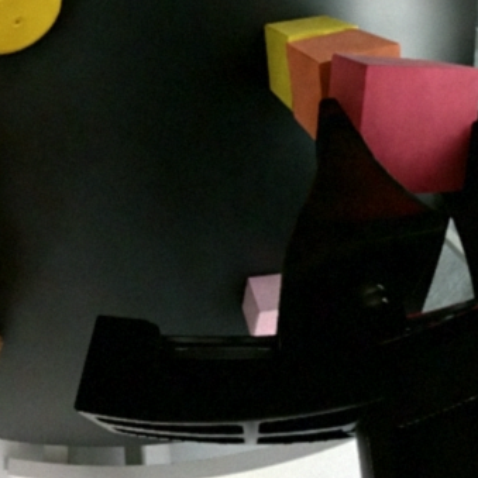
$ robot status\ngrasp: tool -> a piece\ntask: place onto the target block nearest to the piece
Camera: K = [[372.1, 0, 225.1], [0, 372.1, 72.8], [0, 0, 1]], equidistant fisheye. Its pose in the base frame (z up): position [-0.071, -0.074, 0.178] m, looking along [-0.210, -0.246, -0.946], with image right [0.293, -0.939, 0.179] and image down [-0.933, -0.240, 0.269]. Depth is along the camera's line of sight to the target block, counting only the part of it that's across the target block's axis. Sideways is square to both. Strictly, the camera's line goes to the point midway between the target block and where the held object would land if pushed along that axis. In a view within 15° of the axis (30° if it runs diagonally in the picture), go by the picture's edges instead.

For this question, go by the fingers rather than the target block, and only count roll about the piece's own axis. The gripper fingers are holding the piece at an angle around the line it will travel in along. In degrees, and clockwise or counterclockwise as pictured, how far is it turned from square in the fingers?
6 degrees, clockwise
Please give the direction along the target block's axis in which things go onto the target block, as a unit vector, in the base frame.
[0.00, 0.00, -1.00]
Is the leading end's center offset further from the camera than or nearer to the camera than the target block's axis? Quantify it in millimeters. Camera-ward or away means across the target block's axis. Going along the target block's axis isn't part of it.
0.5 mm further
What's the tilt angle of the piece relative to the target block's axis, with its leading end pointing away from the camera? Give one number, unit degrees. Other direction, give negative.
15
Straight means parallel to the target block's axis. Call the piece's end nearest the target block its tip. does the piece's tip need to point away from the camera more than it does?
no
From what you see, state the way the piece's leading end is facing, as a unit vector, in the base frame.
[-0.08, -0.24, -0.97]
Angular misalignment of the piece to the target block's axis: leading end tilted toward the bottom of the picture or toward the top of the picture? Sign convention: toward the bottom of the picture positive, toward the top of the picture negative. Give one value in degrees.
1
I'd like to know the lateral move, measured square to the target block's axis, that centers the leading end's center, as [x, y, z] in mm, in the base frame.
[0.0, 0.5, 0.0]
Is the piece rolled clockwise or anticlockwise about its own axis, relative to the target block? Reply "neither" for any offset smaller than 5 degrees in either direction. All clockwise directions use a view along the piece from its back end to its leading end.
clockwise
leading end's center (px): [376, 106]
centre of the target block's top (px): [364, 98]
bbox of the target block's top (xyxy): [317, 42, 402, 154]
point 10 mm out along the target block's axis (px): [379, 108]
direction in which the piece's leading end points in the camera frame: [0.03, -0.13, 0.99]
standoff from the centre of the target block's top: 7.4 mm
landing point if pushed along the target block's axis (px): [365, 99]
